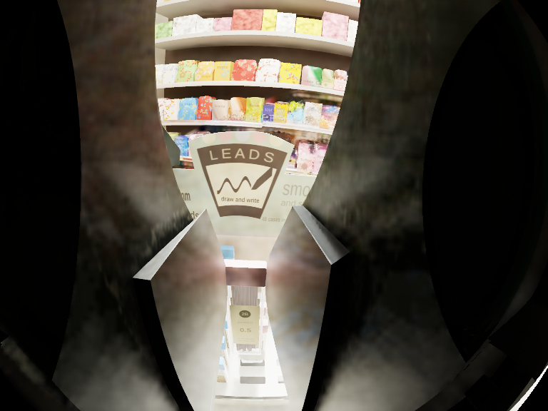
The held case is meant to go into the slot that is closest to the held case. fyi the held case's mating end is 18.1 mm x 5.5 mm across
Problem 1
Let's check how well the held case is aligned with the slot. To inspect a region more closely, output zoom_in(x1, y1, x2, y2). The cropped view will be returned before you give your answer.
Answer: zoom_in(200, 300, 300, 400)
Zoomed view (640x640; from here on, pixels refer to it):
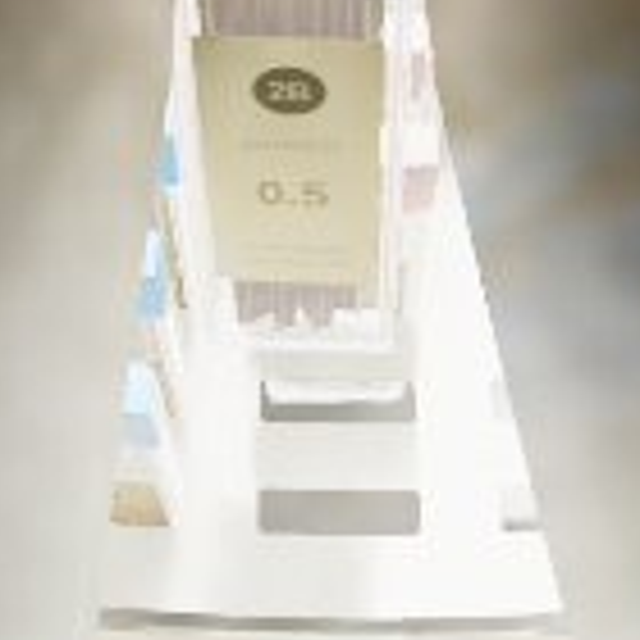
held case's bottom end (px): [299, 330]
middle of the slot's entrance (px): [337, 401]
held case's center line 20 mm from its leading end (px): [295, 228]
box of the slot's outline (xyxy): [258, 377, 416, 425]
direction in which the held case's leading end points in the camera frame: [-0.07, 0.92, 0.39]
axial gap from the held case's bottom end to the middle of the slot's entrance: 25.5 mm
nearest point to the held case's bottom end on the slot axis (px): [341, 325]
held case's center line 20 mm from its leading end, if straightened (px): [297, 251]
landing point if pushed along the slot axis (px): [300, 406]
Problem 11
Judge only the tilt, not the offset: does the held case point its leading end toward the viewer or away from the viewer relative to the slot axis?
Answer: toward
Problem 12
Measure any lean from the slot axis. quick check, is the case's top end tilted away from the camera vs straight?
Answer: yes
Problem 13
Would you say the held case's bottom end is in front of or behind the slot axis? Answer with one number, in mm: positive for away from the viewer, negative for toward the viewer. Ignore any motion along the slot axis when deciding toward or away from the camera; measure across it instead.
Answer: -0.8
